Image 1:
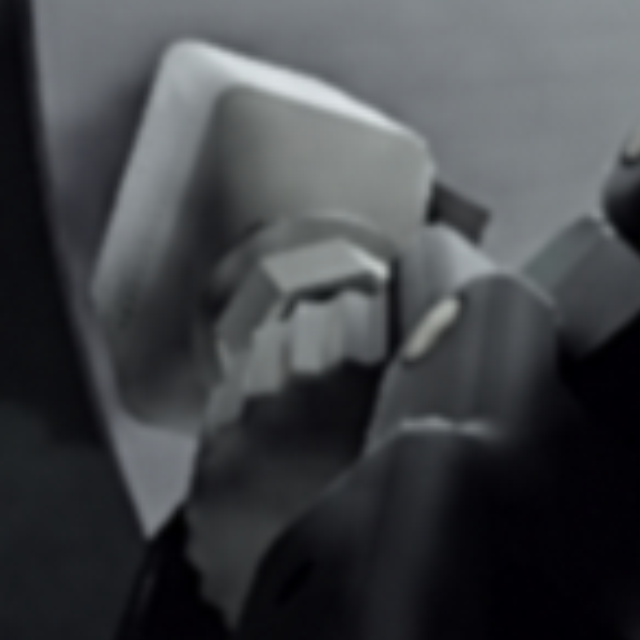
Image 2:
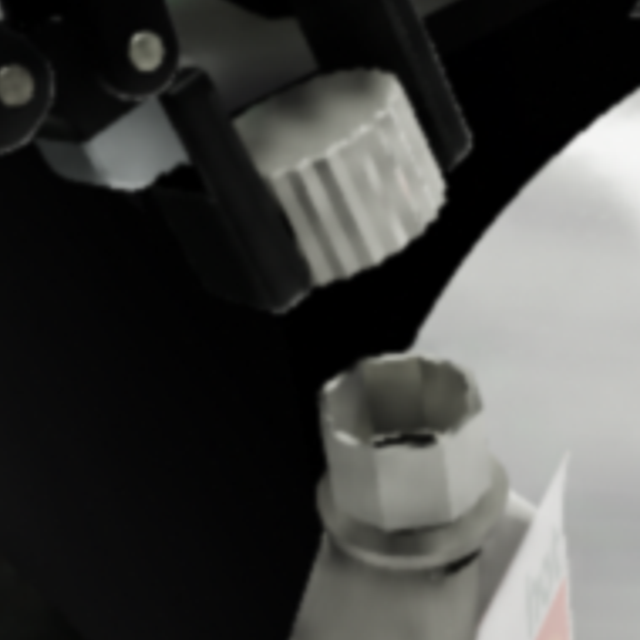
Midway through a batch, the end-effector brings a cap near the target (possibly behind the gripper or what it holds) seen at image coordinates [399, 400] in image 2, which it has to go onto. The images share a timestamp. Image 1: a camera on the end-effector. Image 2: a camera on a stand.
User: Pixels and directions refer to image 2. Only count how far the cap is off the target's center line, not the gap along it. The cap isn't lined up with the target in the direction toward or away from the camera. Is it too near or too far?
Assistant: Too far
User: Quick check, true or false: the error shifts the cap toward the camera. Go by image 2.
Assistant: False
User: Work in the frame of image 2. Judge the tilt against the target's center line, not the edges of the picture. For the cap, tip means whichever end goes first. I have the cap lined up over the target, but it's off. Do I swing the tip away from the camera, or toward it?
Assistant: Away from the camera.
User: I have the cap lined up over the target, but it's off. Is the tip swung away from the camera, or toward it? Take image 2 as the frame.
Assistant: Toward the camera.
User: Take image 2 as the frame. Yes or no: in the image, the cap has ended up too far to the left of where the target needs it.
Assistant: Yes
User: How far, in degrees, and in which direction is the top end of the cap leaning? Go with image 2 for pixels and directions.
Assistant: 15° to the left
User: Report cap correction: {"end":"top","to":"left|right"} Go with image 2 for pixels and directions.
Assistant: {"end":"top","to":"right"}
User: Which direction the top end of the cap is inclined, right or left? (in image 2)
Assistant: It is inclined to the left.
